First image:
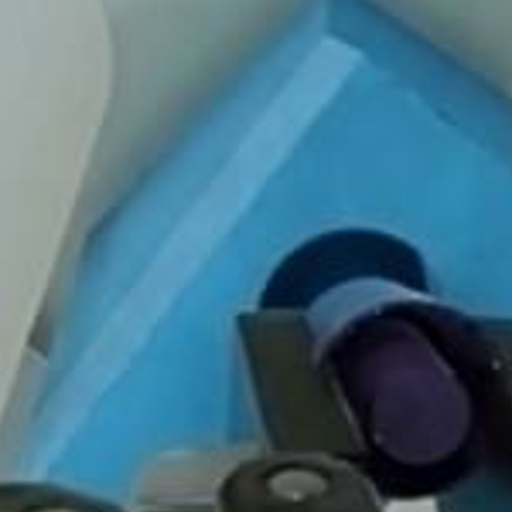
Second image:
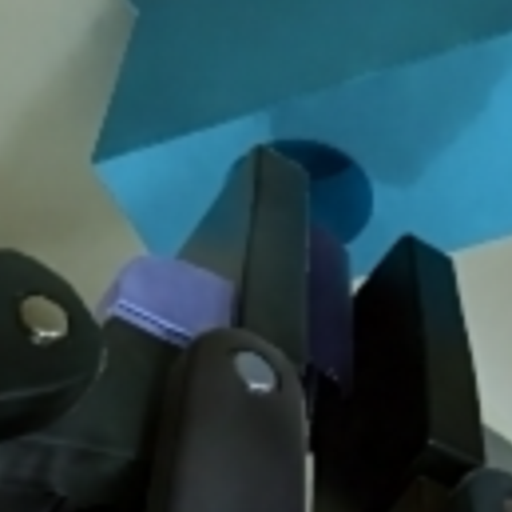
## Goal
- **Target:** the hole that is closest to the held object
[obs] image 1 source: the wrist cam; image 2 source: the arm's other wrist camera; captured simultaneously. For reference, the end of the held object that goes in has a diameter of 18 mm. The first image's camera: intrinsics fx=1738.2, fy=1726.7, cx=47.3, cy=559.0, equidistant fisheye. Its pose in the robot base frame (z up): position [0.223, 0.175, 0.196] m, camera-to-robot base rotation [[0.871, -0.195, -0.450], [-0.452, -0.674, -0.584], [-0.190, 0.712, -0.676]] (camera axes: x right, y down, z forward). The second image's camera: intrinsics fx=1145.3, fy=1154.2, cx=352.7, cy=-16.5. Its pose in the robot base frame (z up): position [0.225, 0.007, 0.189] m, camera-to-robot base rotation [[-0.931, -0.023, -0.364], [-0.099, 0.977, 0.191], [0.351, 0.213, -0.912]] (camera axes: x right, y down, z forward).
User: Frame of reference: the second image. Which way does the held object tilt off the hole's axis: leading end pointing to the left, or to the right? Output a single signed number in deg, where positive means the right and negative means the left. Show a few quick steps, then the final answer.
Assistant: Leading end at [293, 261]
10 mm back along its center line: [284, 320]
If it were straight, that would be at [289, 320]
The difference has a component of 4.4 px to the left
At about 8.05 px/mm, that's 4.4 / 8.05 = 0.5 mm
Its back end leans asin(0.5 / 10) = 3° that way, so its leading end points to the right
=> +3
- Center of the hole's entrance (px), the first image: [354, 325]
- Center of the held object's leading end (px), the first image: [366, 351]
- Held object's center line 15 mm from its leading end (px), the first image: [394, 383]
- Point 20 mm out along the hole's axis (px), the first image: [378, 369]
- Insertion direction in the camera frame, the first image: [0.05, -0.35, 0.94]
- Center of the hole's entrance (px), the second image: [296, 200]
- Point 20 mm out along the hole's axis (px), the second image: [288, 307]
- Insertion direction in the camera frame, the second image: [0.01, -0.51, 0.86]
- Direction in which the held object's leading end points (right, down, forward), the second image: [0.07, -0.51, 0.86]
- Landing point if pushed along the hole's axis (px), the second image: [298, 200]
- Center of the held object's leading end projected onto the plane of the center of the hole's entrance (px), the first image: [353, 326]

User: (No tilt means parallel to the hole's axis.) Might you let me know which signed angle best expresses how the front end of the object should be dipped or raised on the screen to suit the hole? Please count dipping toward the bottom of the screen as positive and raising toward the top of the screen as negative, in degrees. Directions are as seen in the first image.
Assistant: -2°

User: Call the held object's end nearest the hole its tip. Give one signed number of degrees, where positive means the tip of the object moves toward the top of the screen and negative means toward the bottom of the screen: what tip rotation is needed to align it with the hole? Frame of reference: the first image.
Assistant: 2
